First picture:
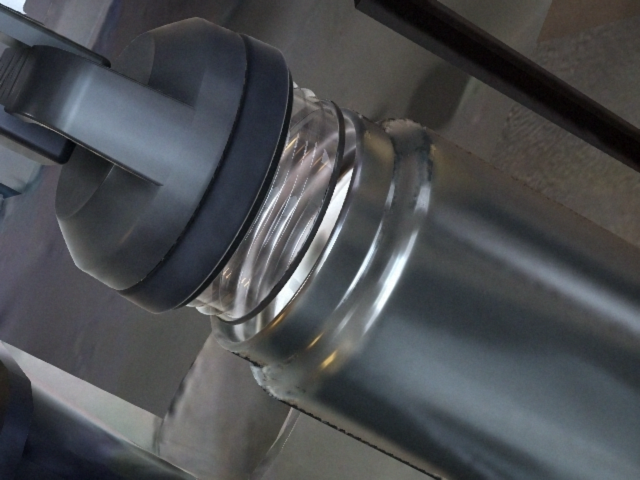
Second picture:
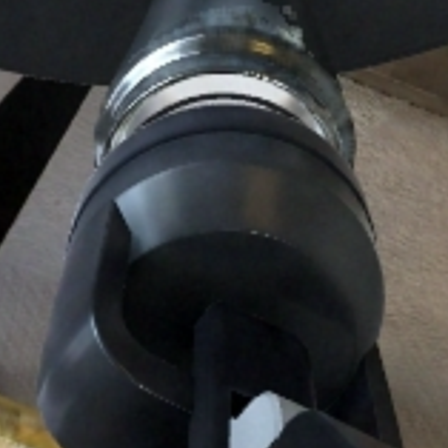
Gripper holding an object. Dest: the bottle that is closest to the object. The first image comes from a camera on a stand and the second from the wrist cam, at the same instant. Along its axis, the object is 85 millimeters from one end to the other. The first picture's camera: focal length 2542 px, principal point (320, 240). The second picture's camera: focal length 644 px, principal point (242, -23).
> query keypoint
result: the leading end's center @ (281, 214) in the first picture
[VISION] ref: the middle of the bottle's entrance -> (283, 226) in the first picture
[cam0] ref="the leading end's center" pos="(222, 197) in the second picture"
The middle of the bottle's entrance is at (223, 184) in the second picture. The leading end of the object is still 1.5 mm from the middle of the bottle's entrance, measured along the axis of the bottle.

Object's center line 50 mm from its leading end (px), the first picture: (123, 134)
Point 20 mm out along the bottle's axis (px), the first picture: (222, 194)
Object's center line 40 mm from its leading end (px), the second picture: (223, 293)
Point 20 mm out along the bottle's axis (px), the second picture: (221, 225)
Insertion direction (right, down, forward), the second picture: [0.00, -0.23, 0.97]
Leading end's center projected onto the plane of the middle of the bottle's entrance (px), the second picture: (222, 194)
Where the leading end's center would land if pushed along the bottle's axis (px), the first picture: (286, 216)
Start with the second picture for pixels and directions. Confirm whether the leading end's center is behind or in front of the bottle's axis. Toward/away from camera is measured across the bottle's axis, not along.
Behind
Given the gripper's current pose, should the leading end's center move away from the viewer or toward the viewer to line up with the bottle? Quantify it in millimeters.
Toward, 3.3 mm
